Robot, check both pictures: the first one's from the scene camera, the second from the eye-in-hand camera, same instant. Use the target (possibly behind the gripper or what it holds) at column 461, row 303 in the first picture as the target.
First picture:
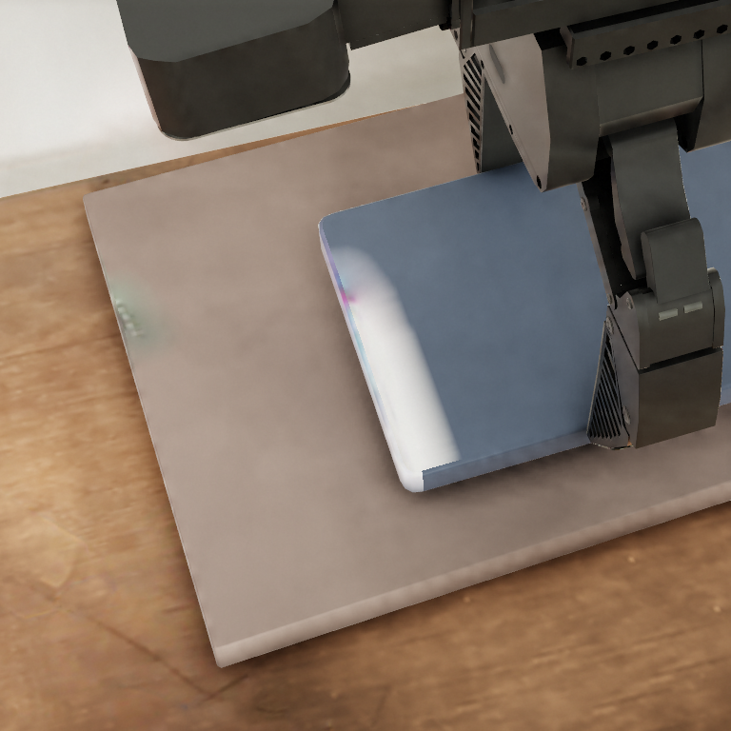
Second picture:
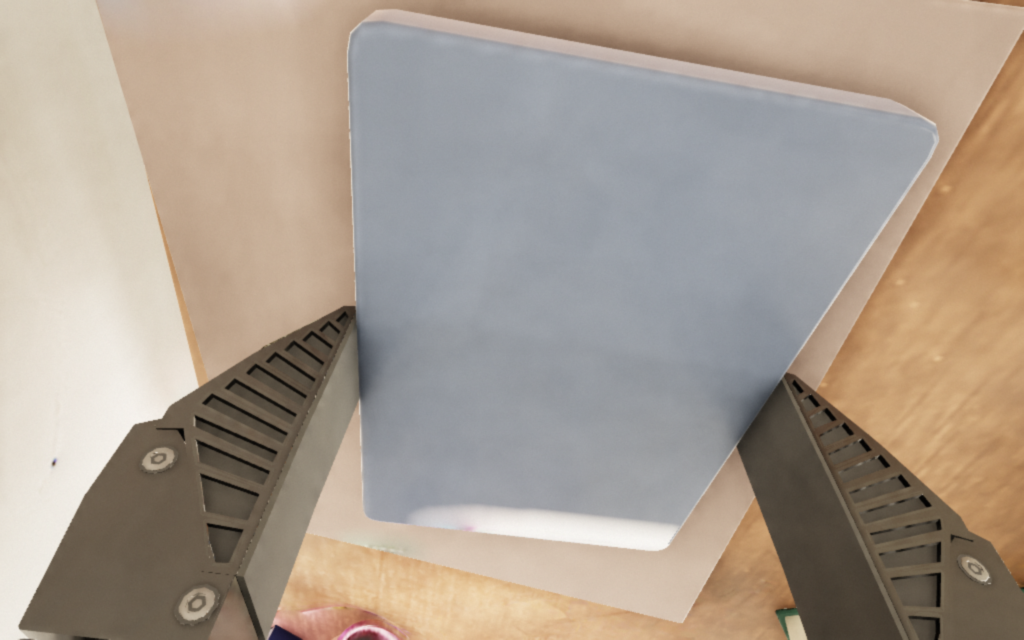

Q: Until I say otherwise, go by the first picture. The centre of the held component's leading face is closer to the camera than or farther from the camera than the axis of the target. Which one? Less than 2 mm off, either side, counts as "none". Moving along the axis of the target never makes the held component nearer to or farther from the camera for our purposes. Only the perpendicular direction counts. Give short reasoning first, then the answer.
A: The first picture: leading end at (573, 302), target at (461, 303)
The second picture: leading end at (562, 351), target at (476, 381)
Let g be the gap along the axis, d the offset away from the first picture's camera, and s the offset to the right in the first picture
s ≈ 38.1 mm
In the first picture it looks 1.1 mm out along the axis: 0.66 g + 0.75 d - 0.04 s = 1.1
In the second picture it looks 19.5 mm across the axis (right is positive): -0.97 d + 0.25 s = 19.5
Solving: g = 15.7 mm, d = -10.3 mm
So: closer
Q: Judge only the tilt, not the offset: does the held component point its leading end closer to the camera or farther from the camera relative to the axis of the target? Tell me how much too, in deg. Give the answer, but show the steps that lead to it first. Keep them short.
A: Leading end at (573, 302)
10 mm back along its center line: (575, 286)
If it were straight, that would be at (575, 282)
The difference has a component of 3.6 px closer to the camera
At about 2.25 px/mm, that's 3.6 / 2.25 = 1.6 mm
Its rear end leans asin(1.6 / 10) = 9° that way, so its leading end points farther from the camera
So: 9° farther
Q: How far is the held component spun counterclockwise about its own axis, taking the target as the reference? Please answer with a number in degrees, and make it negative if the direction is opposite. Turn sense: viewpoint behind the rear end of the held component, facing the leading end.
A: -3
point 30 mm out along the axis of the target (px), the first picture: (462, 244)
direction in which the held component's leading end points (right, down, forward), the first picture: [0.05, 0.50, 0.87]
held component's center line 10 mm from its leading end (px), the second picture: (564, 378)
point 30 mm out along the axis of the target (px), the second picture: (453, 449)
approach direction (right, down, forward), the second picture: [0.17, -0.55, 0.82]
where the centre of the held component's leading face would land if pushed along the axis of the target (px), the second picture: (567, 320)
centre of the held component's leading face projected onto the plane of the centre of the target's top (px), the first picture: (570, 331)
